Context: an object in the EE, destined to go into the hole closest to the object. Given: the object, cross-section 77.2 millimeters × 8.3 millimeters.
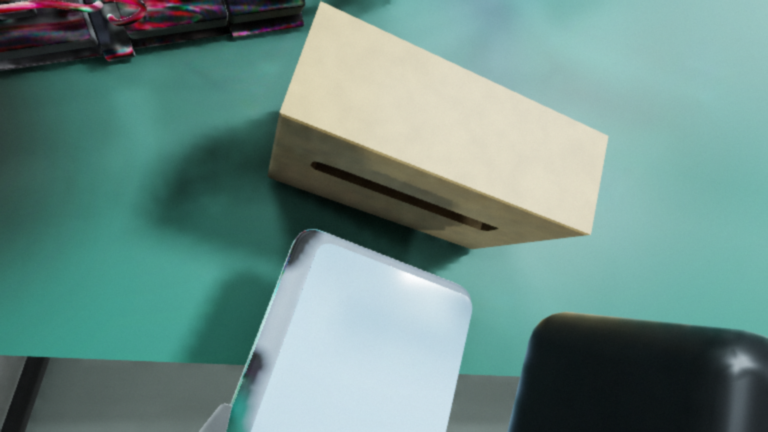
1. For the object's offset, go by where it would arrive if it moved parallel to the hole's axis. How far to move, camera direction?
4.1 mm toward the camera.
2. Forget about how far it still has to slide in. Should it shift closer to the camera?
Yes
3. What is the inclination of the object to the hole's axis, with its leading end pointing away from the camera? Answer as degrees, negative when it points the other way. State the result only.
8
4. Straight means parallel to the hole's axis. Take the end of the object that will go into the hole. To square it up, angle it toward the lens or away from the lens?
Toward the lens
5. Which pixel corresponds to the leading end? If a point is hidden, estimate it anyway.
(390, 258)
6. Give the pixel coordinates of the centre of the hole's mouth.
(406, 198)
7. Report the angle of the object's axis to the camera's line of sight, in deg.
75
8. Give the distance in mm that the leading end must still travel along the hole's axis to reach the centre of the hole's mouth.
25.0 mm
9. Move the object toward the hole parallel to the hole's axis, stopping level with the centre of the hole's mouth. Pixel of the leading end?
(406, 201)
